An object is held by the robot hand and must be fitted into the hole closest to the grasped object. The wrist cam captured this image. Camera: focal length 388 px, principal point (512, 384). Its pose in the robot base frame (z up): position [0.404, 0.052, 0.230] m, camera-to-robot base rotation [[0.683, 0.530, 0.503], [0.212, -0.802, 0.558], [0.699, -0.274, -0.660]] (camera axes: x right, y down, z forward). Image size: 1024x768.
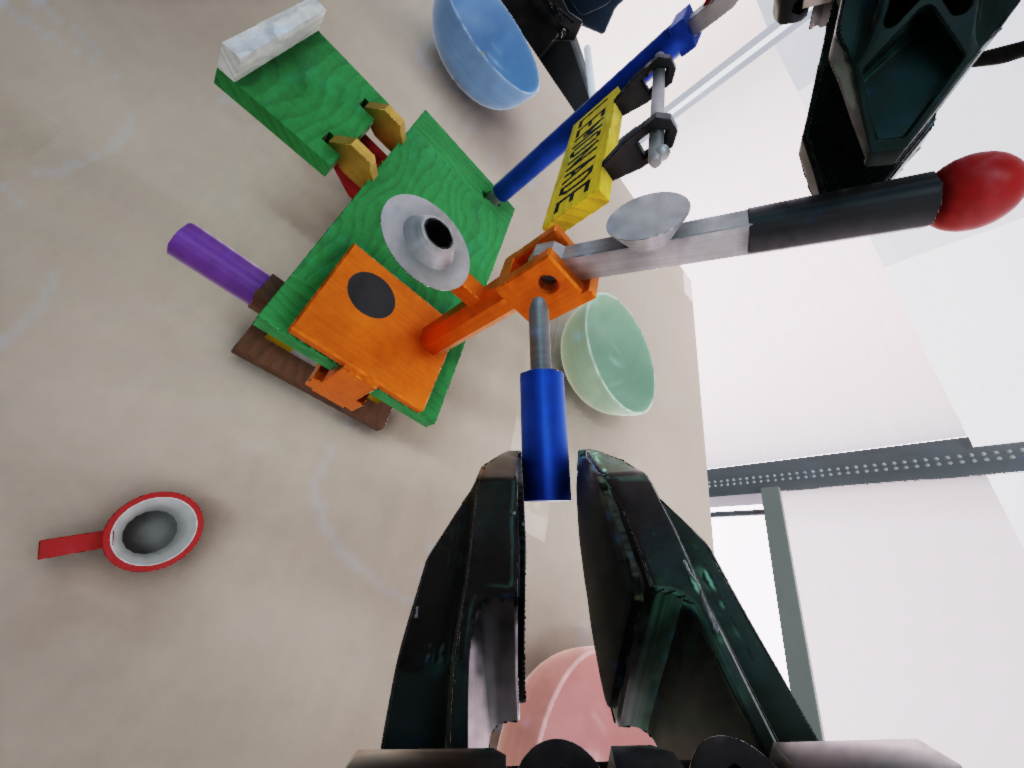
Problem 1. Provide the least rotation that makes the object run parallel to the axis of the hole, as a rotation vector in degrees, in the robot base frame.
[-2, 0, -21]
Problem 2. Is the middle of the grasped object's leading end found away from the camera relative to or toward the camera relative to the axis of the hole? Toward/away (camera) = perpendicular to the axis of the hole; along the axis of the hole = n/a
Toward
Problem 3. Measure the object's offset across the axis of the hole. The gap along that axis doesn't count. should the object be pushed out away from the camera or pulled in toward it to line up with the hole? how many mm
pushed out away from the camera, 8.1 mm
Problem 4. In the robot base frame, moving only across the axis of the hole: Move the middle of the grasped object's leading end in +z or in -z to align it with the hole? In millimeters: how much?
-z, 5.4 mm
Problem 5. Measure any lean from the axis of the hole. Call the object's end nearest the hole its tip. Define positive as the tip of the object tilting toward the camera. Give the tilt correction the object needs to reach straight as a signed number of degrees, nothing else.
-15
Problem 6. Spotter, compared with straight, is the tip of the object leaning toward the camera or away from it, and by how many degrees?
Toward the camera, 15°
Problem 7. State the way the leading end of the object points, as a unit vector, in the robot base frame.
[-0.36, 0.93, 0.05]
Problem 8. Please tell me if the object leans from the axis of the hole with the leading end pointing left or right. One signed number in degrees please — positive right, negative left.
-15
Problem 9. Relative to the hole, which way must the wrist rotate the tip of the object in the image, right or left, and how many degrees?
Right, 15 degrees
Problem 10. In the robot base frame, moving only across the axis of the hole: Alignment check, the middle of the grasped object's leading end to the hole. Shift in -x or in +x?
+x
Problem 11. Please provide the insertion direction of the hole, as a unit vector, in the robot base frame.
[0.00, 1.00, 0.02]
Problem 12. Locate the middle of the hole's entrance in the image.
(547, 284)
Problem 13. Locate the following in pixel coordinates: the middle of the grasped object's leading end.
(538, 299)
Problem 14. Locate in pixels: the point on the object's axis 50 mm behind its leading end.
(545, 467)
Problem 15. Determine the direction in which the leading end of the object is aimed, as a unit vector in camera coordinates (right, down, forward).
[-0.02, -0.95, 0.31]
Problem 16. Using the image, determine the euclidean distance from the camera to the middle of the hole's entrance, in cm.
13.8 cm
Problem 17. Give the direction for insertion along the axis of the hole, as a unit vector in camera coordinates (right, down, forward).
[0.22, -0.81, 0.55]
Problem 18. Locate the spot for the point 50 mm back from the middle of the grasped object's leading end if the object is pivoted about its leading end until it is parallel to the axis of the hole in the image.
(497, 447)
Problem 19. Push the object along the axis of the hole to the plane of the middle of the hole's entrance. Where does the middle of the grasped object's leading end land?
(547, 264)
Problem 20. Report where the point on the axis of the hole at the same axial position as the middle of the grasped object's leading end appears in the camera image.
(538, 318)
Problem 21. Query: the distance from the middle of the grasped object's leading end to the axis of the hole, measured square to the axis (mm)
8.3 mm
